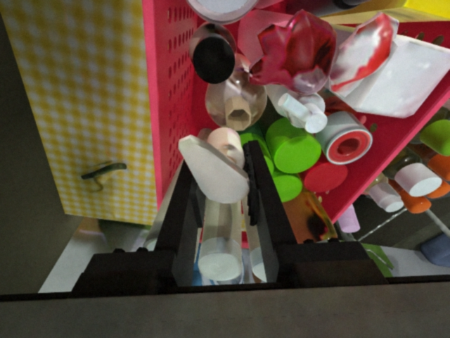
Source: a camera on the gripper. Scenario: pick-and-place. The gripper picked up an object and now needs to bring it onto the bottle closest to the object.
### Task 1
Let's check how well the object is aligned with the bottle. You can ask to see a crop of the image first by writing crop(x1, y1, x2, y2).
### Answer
crop(160, 70, 310, 220)
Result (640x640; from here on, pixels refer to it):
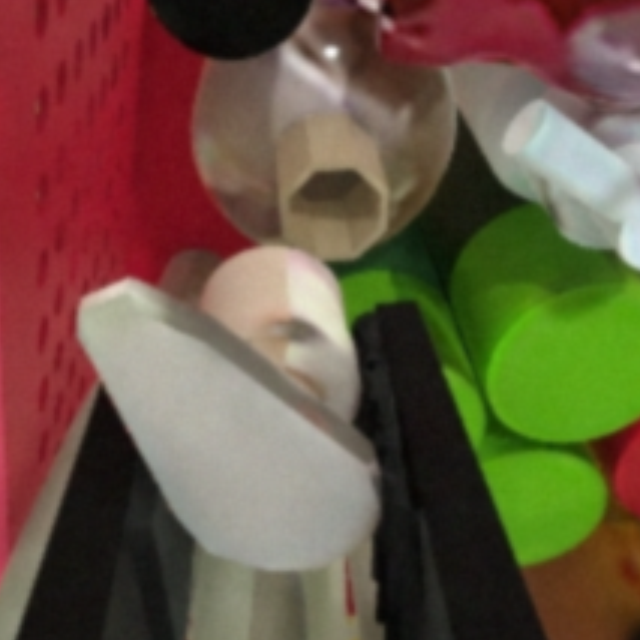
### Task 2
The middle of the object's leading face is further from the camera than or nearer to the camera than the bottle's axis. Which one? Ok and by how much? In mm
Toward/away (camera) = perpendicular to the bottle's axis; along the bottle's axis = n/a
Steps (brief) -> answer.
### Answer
Leading end at (271, 309), bottle at (334, 212)
Gap along the axis ≈ 16.9 mm
Pushed straight on, it lands at (269, 258)
Its miss has a component of 37.3 px further from the camera
Scale that way ≈ 5.07 px/mm
Offset = 37.3 / 5.07 = 7.4 mm
=> 7.4 mm further
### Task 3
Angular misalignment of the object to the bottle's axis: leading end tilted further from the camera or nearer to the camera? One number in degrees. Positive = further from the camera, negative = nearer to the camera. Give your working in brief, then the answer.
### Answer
If it were straight, the object would be seen about 33° from end-on
It's seen about 33° from end-on
Its rear end leans 33 - 33 = 0°
=> 0
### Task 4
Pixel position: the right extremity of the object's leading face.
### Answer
(342, 300)
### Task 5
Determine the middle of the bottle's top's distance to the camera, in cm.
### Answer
15.1 cm
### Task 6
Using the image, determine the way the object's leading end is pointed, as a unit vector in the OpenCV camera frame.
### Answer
[-0.04, -0.66, 0.75]
